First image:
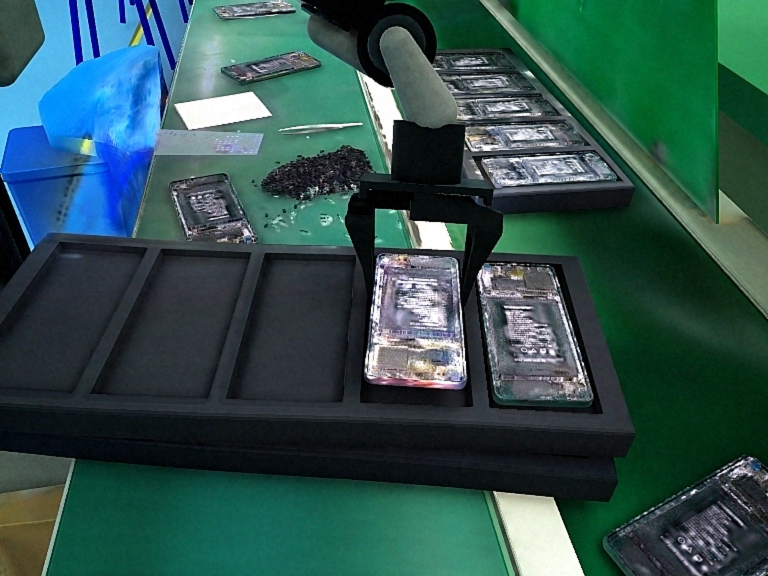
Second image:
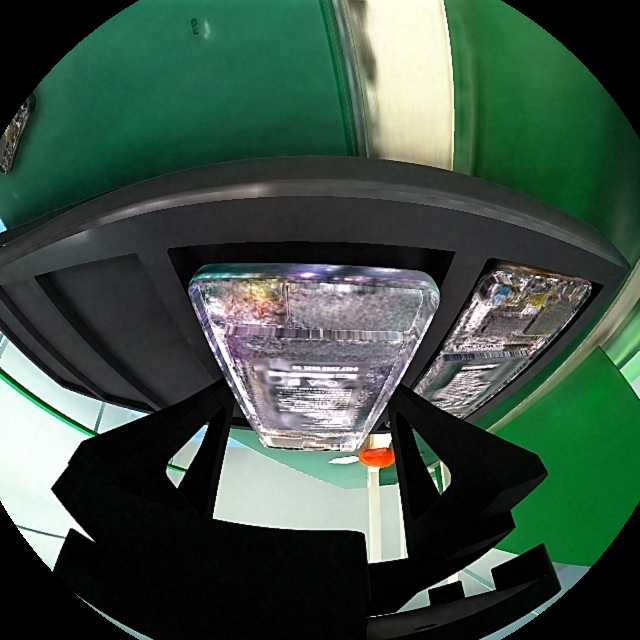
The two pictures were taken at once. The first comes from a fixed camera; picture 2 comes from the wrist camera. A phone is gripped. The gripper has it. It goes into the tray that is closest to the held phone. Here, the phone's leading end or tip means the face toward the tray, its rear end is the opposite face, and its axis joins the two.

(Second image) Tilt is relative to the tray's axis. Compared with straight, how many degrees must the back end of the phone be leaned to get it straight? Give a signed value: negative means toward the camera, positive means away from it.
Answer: +4°
